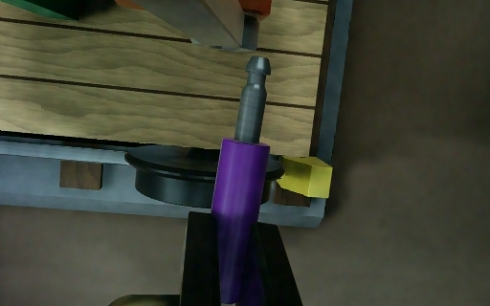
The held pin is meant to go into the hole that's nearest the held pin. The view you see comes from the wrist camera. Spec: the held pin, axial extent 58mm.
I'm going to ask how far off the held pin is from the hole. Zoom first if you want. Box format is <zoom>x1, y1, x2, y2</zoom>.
<zoom>150, 0, 320, 170</zoom>
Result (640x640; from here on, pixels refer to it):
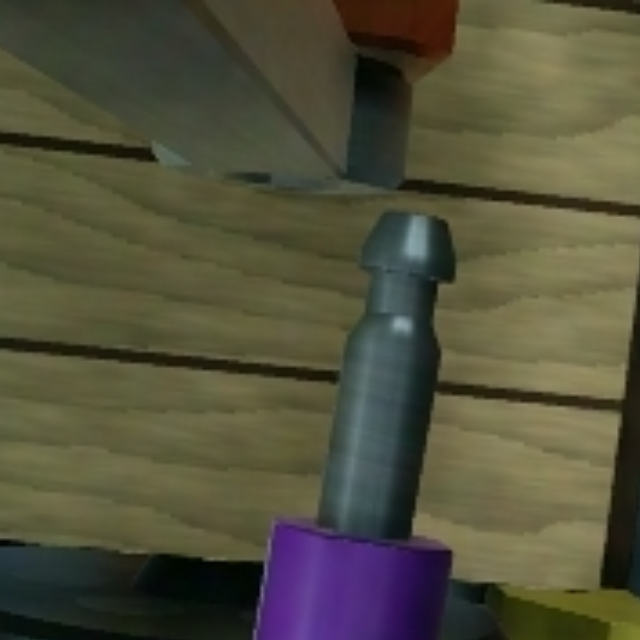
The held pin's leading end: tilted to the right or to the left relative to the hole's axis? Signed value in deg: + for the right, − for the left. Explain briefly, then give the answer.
Leading end at (415, 215)
20 mm back along its center line: (361, 536)
If it were straight, that would be at (380, 537)
The difference has a component of 18.9 px to the left
At about 15.98 px/mm, that's 18.9 / 15.98 = 1.2 mm
Its tail end leans asin(1.2 / 20) = 3° that way, so its leading end points to the right
=> 3
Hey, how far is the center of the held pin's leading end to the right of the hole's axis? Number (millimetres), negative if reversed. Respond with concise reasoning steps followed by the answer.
Leading end at (415, 215), hole at (277, 179)
Gap along the axis ≈ 1.2 mm
Pushed straight in, it lands at (417, 196)
Its miss has a component of 141.2 px to the right
Scale that way ≈ 16.61 px/mm
Offset = 141.2 / 16.61 = 8.5 mm
=> 8.5
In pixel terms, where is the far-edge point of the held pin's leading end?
(413, 219)
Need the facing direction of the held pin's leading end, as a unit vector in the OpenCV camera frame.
[0.16, -0.98, -0.11]
